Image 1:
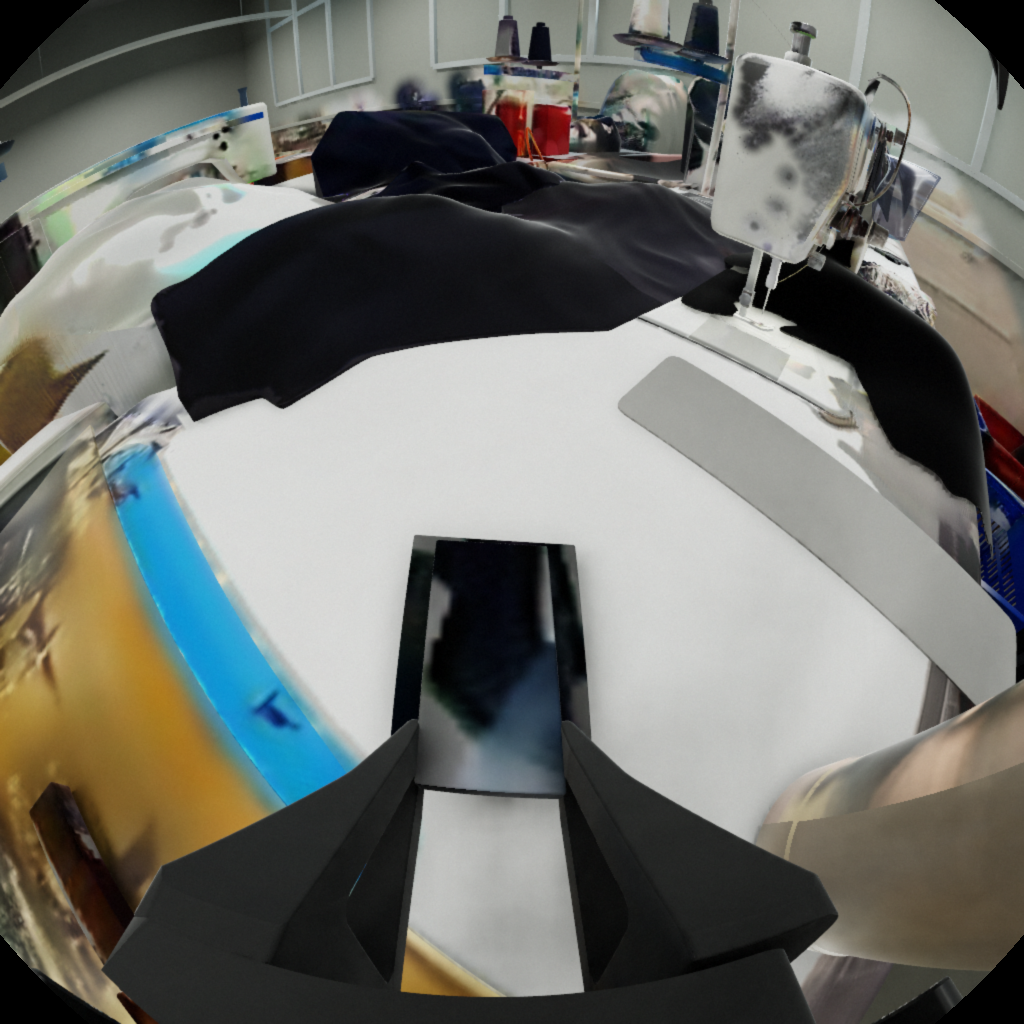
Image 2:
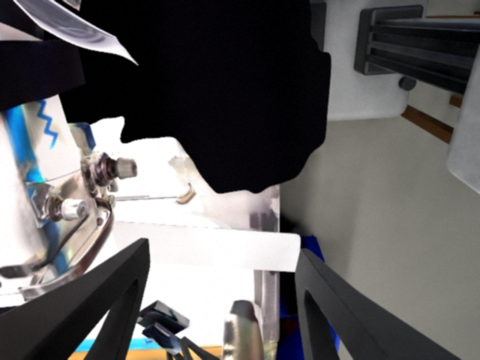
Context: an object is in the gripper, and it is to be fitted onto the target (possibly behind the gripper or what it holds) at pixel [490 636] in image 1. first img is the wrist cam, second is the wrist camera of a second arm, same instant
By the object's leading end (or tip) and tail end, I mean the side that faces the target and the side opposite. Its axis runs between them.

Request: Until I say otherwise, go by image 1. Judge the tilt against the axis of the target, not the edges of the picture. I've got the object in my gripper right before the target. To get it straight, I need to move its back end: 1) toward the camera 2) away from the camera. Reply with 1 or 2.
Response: 1

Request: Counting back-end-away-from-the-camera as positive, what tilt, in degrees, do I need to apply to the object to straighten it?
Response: -6 degrees

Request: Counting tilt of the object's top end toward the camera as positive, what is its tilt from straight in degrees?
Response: -6°

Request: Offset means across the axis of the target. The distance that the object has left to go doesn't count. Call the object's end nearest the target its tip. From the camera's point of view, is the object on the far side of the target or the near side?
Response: The near side
